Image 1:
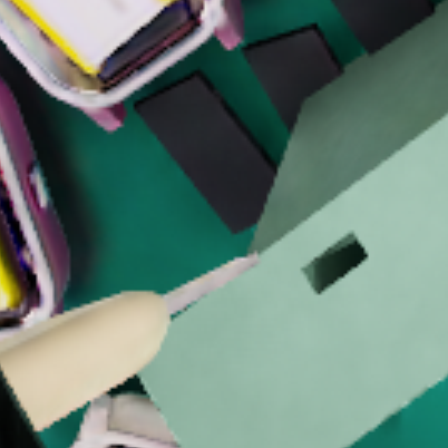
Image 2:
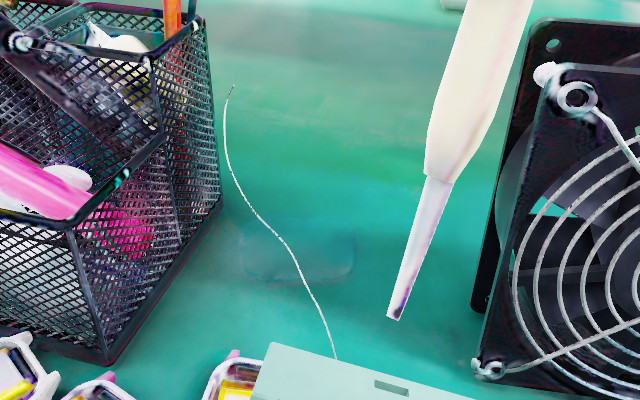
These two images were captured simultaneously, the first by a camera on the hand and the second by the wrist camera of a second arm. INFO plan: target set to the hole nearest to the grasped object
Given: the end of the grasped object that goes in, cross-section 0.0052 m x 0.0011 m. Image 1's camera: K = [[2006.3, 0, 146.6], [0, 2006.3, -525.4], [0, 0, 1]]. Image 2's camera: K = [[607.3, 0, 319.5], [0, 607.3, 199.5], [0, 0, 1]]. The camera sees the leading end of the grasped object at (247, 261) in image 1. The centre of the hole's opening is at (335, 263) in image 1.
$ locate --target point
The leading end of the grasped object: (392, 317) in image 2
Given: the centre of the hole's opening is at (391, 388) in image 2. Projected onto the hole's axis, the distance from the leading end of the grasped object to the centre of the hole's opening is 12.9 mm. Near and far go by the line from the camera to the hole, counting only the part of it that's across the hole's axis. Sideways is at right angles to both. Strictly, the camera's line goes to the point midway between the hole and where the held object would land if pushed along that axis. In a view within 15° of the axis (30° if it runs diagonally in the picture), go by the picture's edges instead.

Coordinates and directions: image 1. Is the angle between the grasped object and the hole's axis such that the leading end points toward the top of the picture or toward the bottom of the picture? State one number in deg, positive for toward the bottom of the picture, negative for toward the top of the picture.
-1

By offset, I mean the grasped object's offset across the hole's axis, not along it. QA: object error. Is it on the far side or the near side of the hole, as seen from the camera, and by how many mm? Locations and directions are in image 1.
Far side, 4.1 mm

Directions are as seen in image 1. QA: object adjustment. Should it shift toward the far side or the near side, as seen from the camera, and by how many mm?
Near side, 4.1 mm

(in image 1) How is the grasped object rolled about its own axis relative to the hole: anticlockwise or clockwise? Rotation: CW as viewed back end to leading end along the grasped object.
clockwise

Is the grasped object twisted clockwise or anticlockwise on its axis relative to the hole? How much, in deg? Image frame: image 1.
clockwise, 16 degrees

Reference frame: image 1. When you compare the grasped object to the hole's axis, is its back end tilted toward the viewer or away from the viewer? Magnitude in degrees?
toward, 1 degree

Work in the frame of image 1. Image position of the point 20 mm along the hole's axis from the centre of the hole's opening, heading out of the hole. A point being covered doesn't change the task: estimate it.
(275, 294)

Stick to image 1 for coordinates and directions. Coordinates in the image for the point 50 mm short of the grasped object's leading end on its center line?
(54, 365)

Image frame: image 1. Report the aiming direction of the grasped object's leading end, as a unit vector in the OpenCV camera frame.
[0.35, 0.19, 0.91]

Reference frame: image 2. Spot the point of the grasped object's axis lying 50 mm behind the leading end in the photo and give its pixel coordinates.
(473, 79)

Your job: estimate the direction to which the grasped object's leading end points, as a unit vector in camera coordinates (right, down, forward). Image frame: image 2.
[-0.27, 0.93, 0.26]

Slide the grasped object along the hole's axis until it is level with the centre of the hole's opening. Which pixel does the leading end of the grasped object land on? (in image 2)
(375, 372)

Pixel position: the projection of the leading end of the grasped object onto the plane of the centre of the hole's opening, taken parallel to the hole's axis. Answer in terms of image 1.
(286, 243)

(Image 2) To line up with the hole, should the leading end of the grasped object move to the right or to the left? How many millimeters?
right, 4.1 mm

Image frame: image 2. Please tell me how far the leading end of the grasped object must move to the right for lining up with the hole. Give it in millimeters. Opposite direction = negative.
4.1

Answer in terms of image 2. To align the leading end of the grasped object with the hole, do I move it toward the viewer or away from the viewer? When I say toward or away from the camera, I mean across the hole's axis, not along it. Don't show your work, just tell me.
toward

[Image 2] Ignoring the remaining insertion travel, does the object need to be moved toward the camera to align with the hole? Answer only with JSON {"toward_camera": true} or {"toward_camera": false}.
{"toward_camera": true}
